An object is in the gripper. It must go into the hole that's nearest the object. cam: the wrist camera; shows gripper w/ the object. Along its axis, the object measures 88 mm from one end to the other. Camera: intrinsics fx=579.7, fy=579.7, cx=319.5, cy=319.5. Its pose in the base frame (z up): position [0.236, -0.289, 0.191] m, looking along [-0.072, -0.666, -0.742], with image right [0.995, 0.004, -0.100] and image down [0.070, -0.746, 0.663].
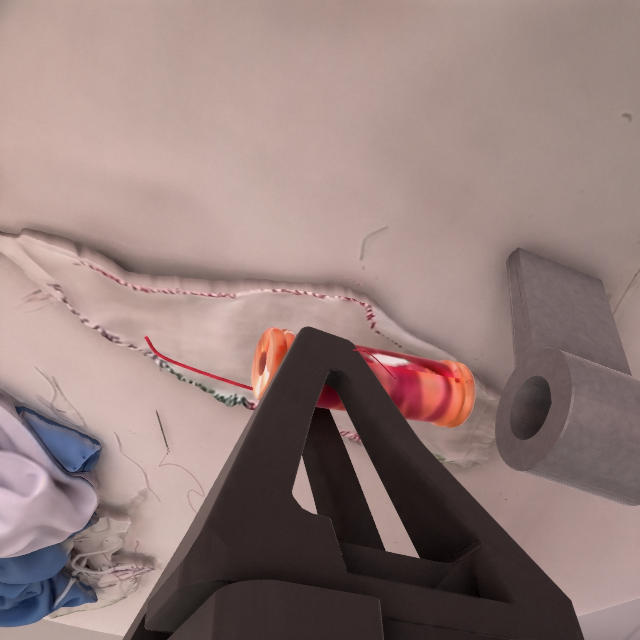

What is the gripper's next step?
Swing the object's tail end 8 degrees up in the image and 12 degrees away from the camera, pivoting on its leading end. Move the object 4 mm up in the image and 5 mm away from the camera. Then slide it straight in.
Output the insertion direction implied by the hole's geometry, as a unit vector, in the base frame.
[0.94, -0.35, 0.00]
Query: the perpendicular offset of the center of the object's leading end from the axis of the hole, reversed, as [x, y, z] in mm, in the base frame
[-0.2, -0.6, -5.9]
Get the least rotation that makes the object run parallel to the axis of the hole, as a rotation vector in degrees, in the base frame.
[-5, -13, 3]
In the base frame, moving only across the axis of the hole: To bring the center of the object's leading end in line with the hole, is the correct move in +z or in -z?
-z
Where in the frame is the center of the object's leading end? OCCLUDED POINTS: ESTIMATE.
x=456, y=395
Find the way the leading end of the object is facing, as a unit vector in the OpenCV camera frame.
[0.91, 0.19, 0.37]
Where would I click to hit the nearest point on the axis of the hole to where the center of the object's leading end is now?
x=454, y=381
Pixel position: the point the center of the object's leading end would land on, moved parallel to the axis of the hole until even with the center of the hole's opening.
x=534, y=421
